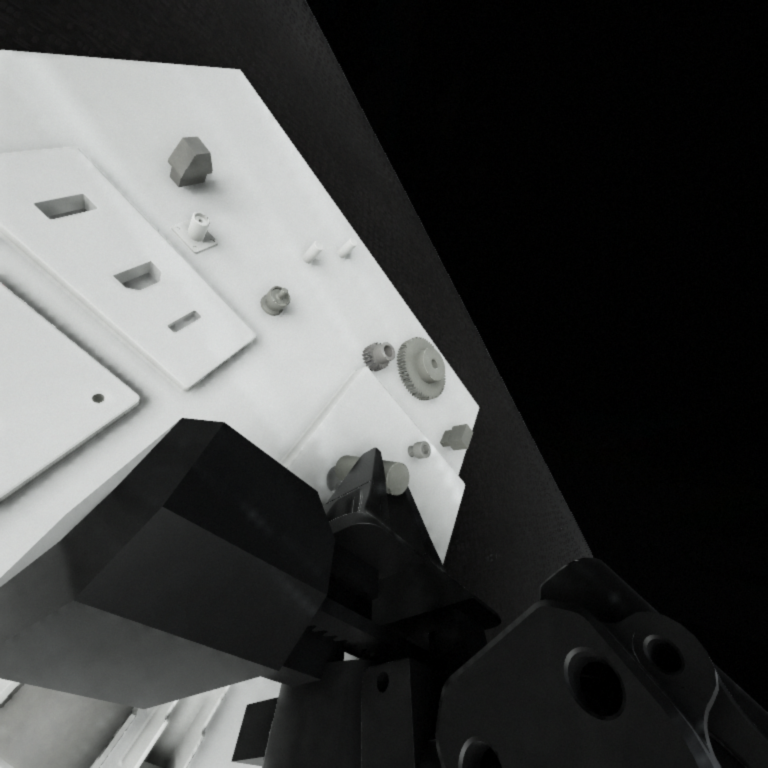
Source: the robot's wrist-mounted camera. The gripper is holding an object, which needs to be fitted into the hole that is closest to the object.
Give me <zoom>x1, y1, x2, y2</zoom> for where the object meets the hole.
<zoom>300, 400, 430, 530</zoom>
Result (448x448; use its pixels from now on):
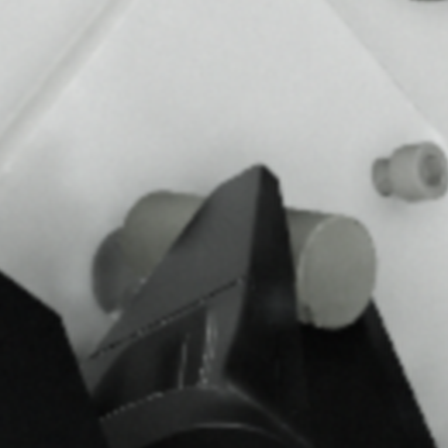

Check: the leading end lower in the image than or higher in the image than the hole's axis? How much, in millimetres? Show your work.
Leading end at [157, 234], hole at [132, 273]
Gap along the axis ≈ 2.9 mm
Pushed straight in, it lands at [148, 235]
Its miss has a component of 36.5 px up in the image
Scale that way ≈ 5.66 px/mm
Offset = 36.5 / 5.66 = 6.4 mm
=> 6.4 mm higher

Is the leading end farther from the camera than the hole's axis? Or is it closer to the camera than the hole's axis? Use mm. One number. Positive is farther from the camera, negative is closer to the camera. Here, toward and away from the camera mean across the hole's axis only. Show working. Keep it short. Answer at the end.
Leading end at [157, 234], hole at [132, 273]
Gap along the axis ≈ 2.9 mm
Pushed straight in, it lands at [148, 235]
Its miss has a component of 16.9 px farther from the camera
Scale that way ≈ 4.53 px/mm
Offset = 16.9 / 4.53 = 3.7 mm
=> 3.7

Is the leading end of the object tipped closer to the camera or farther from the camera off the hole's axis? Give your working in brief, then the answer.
If it were straight, the object would be seen about 35° from end-on
It's seen about 34° from end-on
Its tail end leans 35 - 34 = 1° closer to the camera, so its leading end points farther from the camera
=> farther

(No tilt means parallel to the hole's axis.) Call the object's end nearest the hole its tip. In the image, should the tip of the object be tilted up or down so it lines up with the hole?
down

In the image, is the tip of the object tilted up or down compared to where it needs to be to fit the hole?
up

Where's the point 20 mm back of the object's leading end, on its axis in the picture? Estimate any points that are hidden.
[221, 247]

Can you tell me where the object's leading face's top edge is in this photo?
[160, 189]

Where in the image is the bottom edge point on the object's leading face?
[154, 280]

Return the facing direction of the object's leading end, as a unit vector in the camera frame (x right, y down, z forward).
[-0.65, 0.11, 0.75]

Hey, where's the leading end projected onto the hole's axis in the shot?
[141, 272]

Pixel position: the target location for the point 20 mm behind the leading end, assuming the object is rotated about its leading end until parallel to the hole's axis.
[225, 229]
